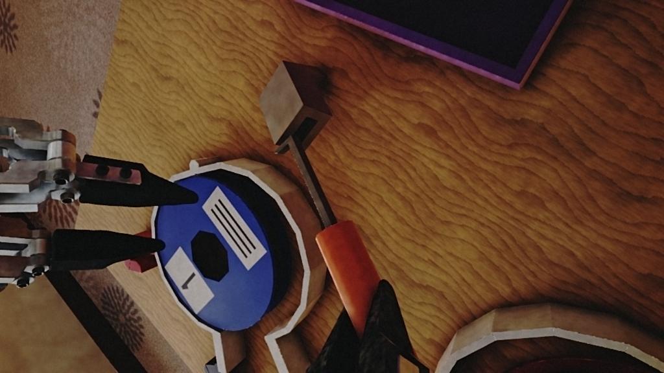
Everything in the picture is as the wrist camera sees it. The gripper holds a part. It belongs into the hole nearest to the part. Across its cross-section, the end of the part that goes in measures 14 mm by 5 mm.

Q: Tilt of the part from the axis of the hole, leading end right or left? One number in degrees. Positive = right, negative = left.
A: -2
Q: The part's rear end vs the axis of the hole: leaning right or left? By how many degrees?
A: 2 degrees right
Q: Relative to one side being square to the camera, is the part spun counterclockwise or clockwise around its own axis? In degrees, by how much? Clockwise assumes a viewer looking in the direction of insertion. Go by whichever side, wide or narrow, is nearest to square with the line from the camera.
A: 36 degrees counterclockwise
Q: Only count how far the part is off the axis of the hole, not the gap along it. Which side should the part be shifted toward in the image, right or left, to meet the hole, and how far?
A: Right, 11.0 mm
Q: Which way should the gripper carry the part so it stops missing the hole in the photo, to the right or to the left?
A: It should carry it to the right.
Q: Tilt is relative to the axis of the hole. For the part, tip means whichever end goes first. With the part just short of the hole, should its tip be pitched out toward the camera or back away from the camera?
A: Back away from the camera
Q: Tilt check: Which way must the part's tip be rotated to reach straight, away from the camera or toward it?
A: The tip must be rotated 15° away from the camera.
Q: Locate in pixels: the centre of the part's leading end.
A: (285, 143)
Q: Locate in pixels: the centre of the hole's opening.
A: (303, 130)
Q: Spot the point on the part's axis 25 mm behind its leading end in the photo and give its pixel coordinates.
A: (304, 186)
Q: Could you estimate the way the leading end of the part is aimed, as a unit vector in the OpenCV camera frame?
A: [-0.41, -0.85, 0.33]
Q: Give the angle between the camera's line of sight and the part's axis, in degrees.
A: 61
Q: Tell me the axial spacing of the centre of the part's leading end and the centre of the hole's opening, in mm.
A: 5.5
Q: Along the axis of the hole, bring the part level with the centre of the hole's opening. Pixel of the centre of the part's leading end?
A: (282, 136)
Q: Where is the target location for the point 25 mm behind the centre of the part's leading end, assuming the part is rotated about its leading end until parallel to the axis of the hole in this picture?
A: (300, 181)
